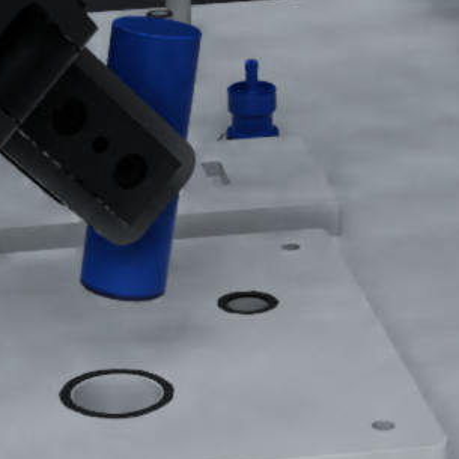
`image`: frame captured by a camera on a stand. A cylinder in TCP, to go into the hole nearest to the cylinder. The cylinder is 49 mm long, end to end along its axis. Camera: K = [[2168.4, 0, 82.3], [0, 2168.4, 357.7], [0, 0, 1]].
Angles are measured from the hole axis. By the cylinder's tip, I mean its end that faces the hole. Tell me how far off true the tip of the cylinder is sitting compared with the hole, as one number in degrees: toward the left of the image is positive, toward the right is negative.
9°

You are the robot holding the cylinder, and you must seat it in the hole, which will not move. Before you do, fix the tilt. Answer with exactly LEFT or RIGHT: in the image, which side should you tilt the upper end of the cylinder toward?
LEFT

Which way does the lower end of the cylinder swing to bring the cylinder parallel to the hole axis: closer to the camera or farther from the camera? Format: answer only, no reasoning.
farther

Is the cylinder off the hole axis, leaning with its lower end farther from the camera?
no

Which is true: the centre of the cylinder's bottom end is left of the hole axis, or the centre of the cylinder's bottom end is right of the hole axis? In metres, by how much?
right, 0.0019 m

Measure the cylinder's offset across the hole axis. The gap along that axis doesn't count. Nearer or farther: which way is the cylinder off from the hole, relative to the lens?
Farther

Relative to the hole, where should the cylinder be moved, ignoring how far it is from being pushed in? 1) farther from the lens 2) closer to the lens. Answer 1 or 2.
2
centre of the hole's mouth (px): (116, 393)
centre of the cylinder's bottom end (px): (122, 287)
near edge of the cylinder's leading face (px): (123, 301)
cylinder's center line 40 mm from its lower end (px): (150, 76)
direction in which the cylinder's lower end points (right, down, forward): [-0.12, 0.93, 0.35]
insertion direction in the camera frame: [0.05, 0.91, 0.41]

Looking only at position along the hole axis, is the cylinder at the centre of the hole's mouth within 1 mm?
no
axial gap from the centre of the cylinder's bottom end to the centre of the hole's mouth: 0.0208 m
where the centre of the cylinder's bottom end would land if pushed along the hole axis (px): (126, 389)
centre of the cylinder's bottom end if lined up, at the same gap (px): (112, 290)
